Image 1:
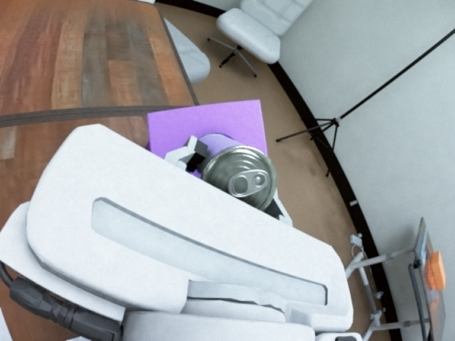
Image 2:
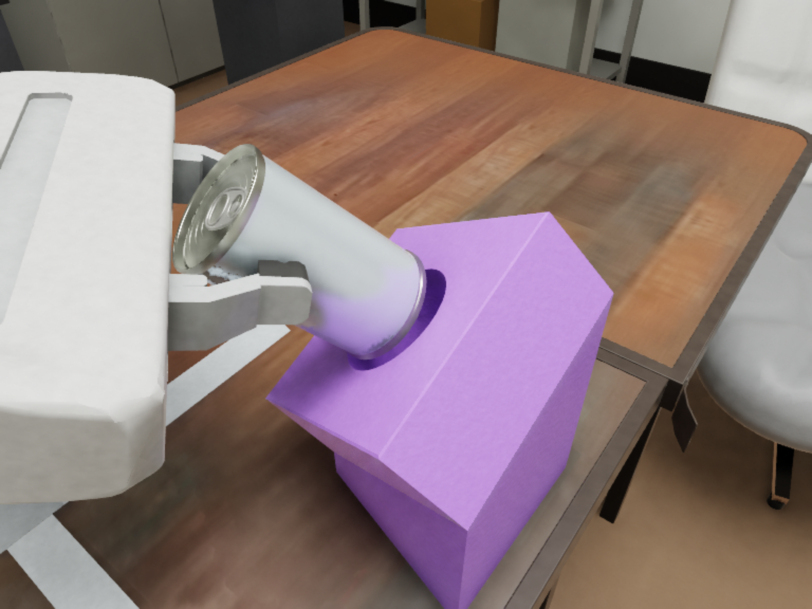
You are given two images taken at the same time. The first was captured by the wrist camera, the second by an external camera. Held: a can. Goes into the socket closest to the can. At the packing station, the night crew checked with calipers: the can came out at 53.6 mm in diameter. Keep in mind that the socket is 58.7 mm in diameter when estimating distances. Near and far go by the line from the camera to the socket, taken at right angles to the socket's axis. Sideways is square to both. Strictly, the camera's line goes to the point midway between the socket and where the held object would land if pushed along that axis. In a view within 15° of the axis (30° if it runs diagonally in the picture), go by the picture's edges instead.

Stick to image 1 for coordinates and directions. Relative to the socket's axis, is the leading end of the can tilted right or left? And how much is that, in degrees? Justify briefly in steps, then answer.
Leading end at (213, 159)
50 mm back along its center line: (225, 171)
If it were straight, that would be at (213, 157)
The difference has a component of 11.8 px right
At about 1.26 px/mm, that's 11.8 / 1.26 = 9.4 mm
Its rear end leans asin(9.4 / 50) = 11° that way, so its leading end points left
So: 11° left
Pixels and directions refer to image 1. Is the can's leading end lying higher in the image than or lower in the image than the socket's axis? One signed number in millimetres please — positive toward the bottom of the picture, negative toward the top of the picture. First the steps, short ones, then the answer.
Leading end at (213, 159), socket at (215, 160)
Gap along the axis ≈ 7.9 mm
Pushed straight in, it lands at (213, 159)
Its miss has a component of 1.0 px toward the top of the picture
Scale that way ≈ 0.96 px/mm
Offset = 1.0 / 0.96 = 1.0 mm
So: -1.0
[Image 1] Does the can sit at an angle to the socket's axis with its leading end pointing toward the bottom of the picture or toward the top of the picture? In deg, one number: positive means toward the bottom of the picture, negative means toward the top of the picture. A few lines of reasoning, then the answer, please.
Leading end at (213, 159)
50 mm back along its center line: (225, 171)
If it were straight, that would be at (213, 157)
The difference has a component of 14.6 px toward the bottom of the picture
At about 1.26 px/mm, that's 14.6 / 1.26 = 11.6 mm
Its rear end leans asin(11.6 / 50) = 13° that way, so its leading end points toward the top of the picture
So: -13
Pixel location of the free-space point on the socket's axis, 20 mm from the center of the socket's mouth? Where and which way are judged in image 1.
(216, 159)
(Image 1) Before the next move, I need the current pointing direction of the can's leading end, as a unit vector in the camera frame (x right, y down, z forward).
[-0.26, -0.25, 0.93]
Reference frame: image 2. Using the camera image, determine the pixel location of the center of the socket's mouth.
(395, 317)
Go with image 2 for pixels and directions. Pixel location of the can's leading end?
(382, 304)
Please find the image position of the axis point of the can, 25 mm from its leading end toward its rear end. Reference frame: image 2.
(341, 280)
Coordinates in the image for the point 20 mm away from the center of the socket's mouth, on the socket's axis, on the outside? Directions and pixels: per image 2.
(365, 289)
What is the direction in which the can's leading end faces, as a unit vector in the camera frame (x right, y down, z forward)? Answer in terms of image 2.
[0.68, 0.40, 0.61]
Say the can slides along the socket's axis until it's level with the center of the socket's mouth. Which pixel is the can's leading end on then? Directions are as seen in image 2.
(394, 315)
